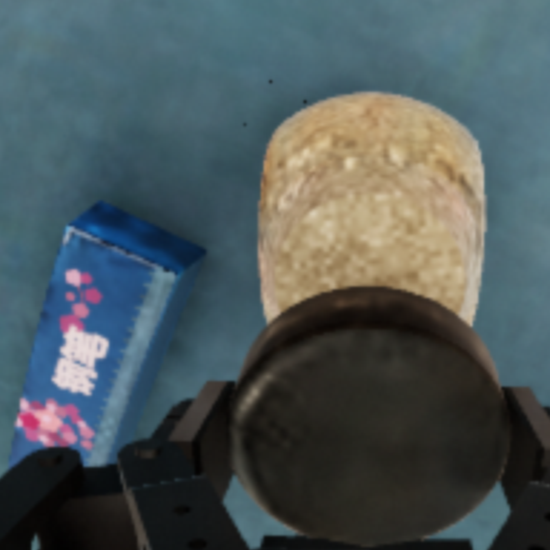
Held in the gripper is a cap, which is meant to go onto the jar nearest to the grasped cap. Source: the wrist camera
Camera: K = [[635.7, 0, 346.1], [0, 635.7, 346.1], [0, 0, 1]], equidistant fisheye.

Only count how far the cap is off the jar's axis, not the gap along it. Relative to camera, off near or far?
Far
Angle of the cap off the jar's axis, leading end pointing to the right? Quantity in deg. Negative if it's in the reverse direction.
-0.2
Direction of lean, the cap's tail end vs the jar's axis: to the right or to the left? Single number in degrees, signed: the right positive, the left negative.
0.2
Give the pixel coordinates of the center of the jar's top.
(370, 287)
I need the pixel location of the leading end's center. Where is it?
(368, 405)
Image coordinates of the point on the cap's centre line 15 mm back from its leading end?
(367, 442)
